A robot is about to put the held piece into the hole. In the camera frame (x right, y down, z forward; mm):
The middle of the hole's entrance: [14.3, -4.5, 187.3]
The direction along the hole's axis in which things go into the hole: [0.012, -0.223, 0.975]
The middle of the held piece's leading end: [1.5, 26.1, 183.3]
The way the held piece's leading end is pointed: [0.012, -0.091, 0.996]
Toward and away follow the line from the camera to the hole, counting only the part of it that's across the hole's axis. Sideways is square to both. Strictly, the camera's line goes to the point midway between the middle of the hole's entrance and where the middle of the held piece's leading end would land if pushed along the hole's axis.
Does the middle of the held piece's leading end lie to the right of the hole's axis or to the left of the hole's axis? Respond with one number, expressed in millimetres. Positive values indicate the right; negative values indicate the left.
-16
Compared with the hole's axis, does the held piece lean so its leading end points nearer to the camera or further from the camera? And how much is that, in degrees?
8° further
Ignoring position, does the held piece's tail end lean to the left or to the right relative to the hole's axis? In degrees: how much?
1° right
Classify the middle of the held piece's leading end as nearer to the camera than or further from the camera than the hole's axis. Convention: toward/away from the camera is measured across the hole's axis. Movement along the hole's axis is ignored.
further
